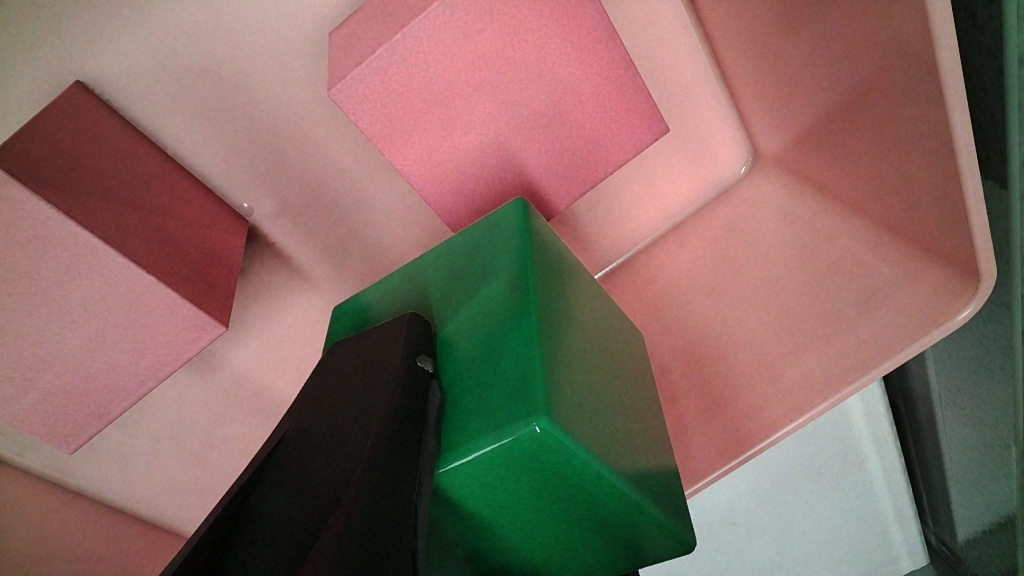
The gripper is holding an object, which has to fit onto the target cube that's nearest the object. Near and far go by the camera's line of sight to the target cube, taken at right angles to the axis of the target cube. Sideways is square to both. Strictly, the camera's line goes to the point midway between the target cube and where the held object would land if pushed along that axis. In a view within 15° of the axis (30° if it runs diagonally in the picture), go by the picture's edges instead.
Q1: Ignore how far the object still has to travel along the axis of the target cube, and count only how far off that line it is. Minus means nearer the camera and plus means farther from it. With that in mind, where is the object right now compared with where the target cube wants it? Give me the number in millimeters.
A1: +24.4 mm
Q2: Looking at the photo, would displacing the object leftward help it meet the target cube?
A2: No
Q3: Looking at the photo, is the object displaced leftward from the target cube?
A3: Yes
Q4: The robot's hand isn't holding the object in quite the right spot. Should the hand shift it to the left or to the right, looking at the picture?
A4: It should shift it to the right.
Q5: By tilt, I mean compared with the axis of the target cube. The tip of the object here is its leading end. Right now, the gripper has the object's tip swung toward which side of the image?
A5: Right
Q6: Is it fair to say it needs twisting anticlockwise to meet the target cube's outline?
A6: No
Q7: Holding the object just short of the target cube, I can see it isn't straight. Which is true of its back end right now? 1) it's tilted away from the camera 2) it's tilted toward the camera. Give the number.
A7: 1
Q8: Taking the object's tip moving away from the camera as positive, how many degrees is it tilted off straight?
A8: -4°
